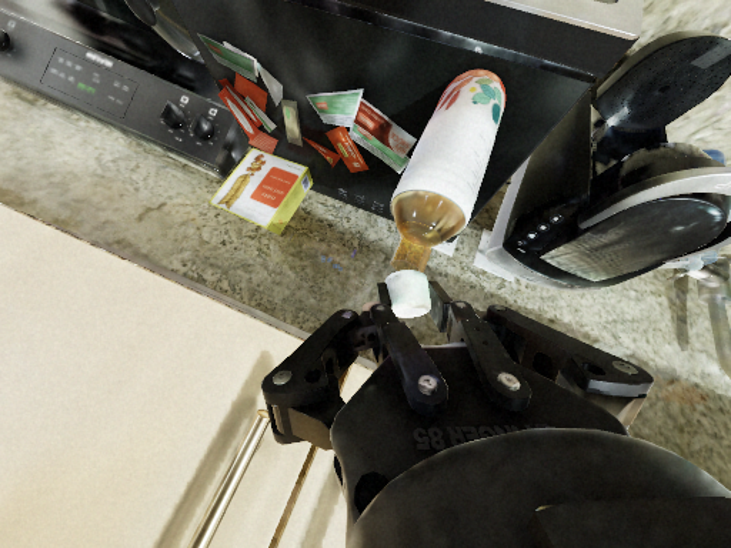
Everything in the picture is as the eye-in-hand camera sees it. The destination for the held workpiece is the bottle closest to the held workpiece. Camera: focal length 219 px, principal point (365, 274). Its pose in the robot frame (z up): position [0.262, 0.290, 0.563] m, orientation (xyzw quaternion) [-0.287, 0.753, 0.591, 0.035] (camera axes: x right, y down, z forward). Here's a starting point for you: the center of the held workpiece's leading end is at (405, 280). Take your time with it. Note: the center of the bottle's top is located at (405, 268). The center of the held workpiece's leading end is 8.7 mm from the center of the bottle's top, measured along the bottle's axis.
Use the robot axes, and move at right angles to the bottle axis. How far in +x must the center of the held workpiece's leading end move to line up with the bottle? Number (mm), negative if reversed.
+3.6

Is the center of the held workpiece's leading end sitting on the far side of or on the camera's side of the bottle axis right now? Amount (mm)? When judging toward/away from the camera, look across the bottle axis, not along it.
Can't tell exactly from this view: somewhere between 6.0 mm to the camera's side and 6.0 mm to the far side. A closer look or another angle would help.

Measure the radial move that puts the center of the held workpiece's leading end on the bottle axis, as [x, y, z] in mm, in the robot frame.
[3.6, -0.1, 0.0]

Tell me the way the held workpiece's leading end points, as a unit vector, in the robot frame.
[0.24, 0.35, -0.91]

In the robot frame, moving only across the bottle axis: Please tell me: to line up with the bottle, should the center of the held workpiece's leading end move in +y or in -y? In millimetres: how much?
-y, 0.1 mm

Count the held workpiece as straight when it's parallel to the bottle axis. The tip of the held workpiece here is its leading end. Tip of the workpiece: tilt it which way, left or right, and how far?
22° to the right

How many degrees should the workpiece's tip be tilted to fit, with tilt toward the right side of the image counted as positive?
22°

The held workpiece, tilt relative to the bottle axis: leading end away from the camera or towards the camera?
away
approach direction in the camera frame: [0.39, -0.87, 0.30]
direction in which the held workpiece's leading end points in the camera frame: [0.02, -0.85, 0.52]
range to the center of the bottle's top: 17.3 cm
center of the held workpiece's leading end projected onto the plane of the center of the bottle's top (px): (409, 270)
